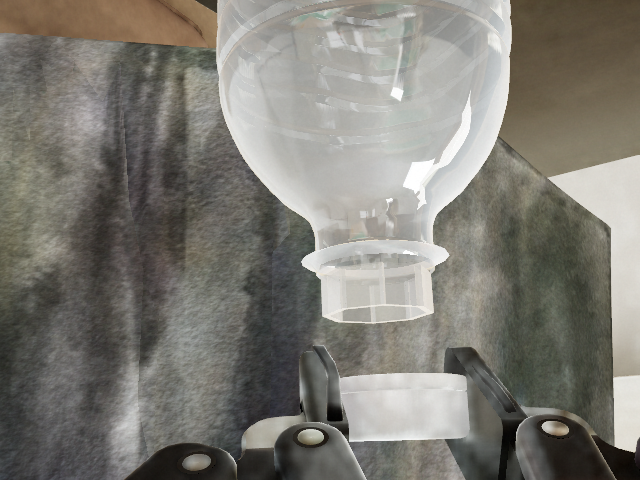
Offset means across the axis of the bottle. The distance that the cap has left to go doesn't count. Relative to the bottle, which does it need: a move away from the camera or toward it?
toward
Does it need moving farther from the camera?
No.
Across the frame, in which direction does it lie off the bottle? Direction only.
right
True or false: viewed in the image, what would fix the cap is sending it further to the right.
False
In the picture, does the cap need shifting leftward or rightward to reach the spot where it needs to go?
It needs shifting leftward.
